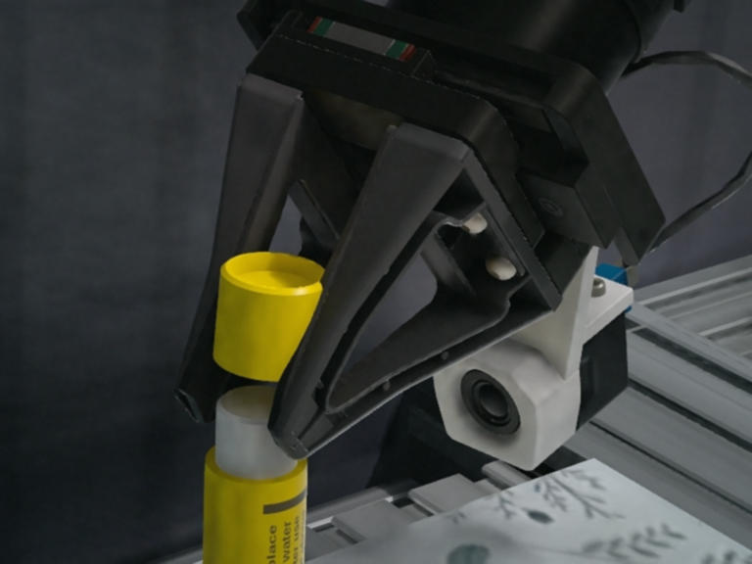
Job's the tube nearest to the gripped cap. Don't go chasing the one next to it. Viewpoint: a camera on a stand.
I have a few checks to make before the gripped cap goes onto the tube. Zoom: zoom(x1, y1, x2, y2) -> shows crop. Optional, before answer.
zoom(130, 230, 370, 470)
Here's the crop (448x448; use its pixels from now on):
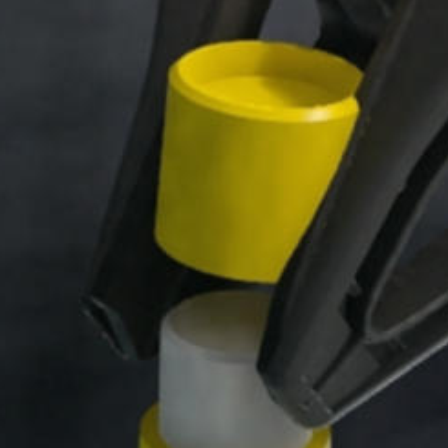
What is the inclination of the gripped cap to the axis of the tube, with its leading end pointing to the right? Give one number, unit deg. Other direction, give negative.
-3
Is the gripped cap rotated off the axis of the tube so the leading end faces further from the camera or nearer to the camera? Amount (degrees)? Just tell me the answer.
3° nearer
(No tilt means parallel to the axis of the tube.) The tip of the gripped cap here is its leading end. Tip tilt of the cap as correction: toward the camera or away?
As correction, the tip should be tilted 3° away from the camera.
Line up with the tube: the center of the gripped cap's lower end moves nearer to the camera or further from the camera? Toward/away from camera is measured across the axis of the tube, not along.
Nearer
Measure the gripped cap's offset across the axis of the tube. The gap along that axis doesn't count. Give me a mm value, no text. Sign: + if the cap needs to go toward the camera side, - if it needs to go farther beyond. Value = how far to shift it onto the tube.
2.3
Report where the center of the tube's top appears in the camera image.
(238, 321)
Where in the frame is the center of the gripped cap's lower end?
(256, 241)
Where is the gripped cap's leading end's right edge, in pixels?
(358, 249)
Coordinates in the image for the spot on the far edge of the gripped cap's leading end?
(257, 202)
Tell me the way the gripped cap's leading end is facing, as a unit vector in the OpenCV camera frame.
[-0.10, 0.93, 0.36]
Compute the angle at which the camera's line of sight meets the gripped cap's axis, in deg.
67
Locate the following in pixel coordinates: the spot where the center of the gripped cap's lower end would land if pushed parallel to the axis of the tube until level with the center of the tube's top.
(254, 313)
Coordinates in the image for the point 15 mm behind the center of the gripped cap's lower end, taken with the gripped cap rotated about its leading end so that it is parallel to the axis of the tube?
(260, 132)
